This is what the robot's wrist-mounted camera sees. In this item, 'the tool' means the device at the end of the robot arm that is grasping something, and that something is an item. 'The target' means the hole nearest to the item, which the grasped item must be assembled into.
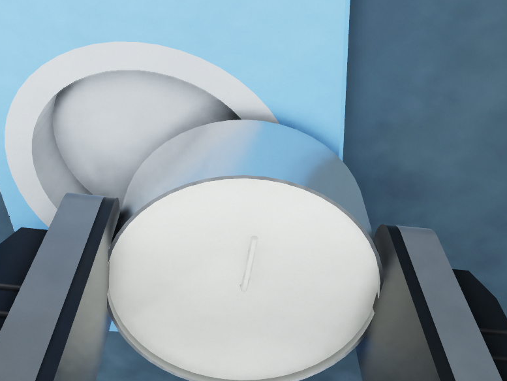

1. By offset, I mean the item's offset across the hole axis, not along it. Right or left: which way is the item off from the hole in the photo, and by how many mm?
Right, 17 mm
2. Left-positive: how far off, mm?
-17 mm
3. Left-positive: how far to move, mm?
17 mm
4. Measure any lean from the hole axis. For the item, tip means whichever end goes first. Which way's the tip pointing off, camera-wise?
Away from the camera.
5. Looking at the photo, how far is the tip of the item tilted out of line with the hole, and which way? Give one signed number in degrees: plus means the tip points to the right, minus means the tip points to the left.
-5°
